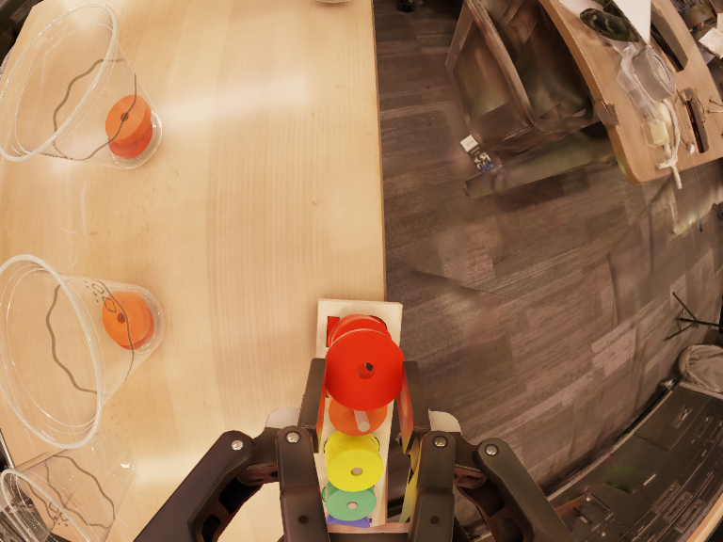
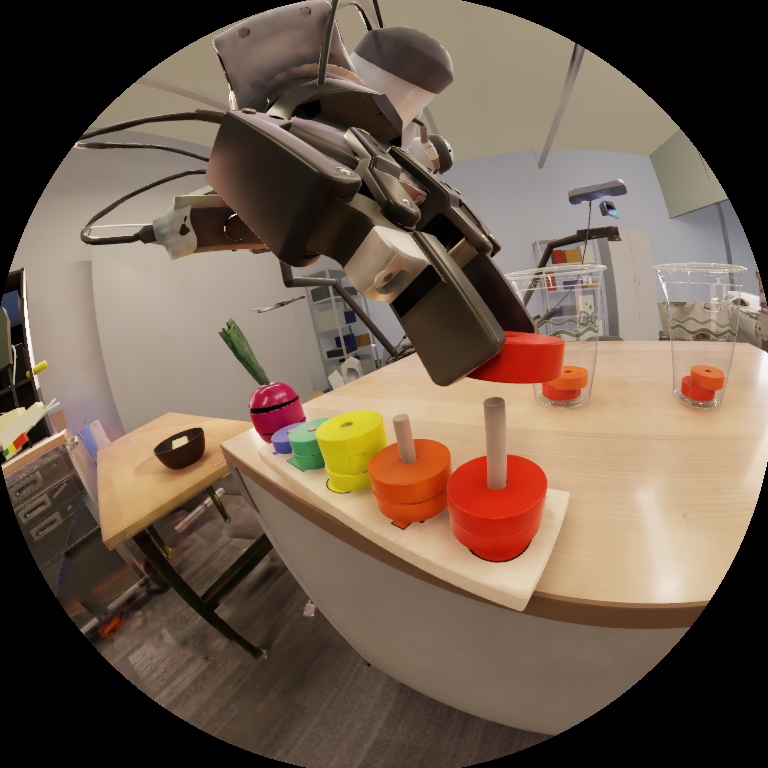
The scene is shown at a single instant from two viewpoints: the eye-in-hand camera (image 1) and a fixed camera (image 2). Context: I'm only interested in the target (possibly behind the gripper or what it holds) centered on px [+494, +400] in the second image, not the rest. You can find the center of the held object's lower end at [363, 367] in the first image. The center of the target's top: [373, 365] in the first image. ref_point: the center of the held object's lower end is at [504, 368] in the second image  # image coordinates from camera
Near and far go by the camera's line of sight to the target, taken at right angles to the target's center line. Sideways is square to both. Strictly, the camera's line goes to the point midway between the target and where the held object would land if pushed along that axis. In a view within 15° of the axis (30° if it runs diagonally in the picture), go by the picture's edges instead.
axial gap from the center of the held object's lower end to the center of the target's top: 8.4 mm
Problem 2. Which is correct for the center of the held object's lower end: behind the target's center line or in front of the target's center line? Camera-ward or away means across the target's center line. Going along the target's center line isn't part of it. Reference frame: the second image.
behind
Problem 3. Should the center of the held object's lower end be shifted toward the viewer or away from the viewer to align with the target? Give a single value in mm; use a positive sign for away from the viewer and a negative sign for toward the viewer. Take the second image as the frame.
-4.9
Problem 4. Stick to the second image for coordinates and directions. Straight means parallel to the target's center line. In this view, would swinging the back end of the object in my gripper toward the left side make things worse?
No
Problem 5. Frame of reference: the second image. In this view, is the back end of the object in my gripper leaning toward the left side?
No
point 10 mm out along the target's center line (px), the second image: [491, 368]
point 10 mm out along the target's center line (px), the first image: [376, 372]
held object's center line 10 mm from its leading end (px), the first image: [364, 372]
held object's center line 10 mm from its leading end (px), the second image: [505, 335]
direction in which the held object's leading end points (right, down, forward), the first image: [-0.04, 0.10, 0.99]
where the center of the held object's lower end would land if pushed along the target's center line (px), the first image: [361, 362]
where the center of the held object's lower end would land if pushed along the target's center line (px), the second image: [506, 393]
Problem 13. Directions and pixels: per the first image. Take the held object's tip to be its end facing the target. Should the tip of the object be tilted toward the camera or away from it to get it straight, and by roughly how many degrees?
Toward the camera, 9°
